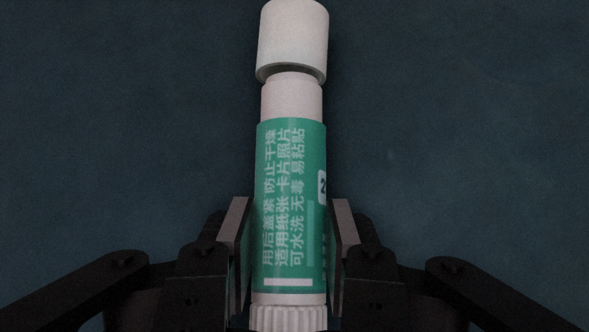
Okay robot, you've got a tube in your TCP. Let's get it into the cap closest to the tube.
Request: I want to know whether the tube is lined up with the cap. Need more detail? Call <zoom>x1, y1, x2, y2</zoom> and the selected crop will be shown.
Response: <zoom>150, 30, 430, 310</zoom>
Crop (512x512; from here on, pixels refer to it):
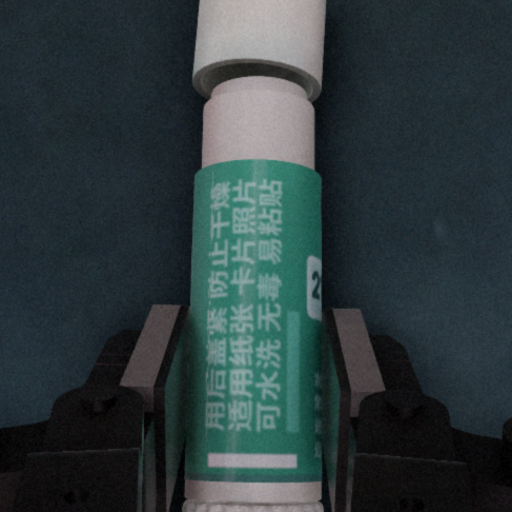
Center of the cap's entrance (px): [256, 87]
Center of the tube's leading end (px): [259, 95]
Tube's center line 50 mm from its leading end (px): [255, 355]
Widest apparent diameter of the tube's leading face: 96 px
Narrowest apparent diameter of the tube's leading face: 38 px
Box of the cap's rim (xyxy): [201, 63, 311, 109]
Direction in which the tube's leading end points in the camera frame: [0.01, -0.97, 0.22]
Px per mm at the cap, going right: 5.2
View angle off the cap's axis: 66°
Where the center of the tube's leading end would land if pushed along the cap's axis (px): [259, 88]
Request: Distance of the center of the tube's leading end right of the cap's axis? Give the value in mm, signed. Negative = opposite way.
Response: 0.6
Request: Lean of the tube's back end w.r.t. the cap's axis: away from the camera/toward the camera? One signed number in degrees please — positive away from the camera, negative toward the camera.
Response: 0
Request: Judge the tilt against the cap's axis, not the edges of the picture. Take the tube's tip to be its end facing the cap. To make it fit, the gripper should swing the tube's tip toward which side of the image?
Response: Right
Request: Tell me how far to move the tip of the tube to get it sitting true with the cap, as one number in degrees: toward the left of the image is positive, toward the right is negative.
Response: -3°
